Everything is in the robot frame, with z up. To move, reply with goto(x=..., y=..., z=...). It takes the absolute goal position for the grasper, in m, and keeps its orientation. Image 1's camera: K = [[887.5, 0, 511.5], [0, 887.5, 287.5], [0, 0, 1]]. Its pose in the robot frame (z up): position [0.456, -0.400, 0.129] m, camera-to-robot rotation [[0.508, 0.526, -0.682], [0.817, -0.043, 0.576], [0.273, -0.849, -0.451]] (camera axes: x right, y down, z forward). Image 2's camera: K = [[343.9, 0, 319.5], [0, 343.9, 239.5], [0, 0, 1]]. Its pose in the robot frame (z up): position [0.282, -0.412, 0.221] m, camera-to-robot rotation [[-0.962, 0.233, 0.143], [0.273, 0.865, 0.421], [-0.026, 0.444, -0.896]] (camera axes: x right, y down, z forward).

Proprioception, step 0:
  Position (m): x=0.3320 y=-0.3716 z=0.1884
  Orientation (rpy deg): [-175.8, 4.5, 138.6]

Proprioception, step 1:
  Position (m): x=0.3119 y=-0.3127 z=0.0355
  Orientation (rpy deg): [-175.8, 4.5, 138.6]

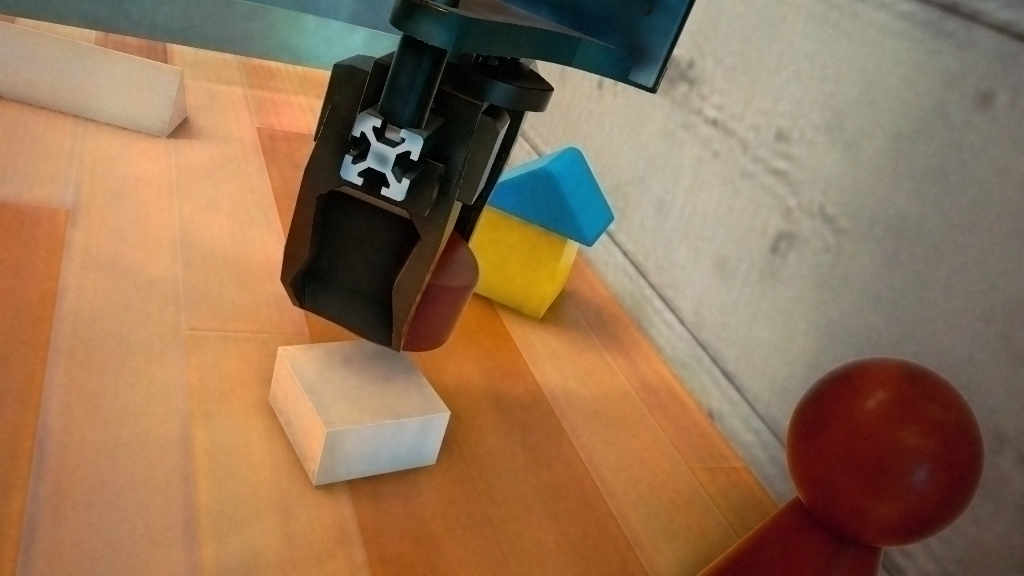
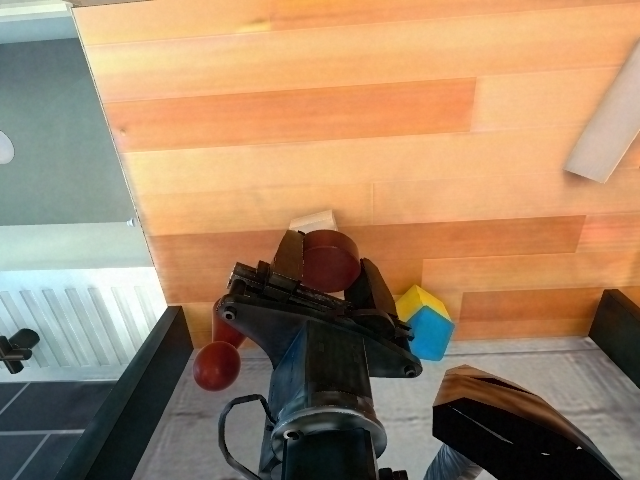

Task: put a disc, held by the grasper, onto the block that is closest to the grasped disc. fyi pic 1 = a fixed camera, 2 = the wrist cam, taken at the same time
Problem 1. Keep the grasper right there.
goto(x=0.3119, y=-0.3127, z=0.0355)
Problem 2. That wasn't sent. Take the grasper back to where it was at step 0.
goto(x=0.3320, y=-0.3716, z=0.1884)
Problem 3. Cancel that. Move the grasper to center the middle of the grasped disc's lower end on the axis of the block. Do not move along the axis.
goto(x=0.3188, y=-0.3127, z=0.0355)
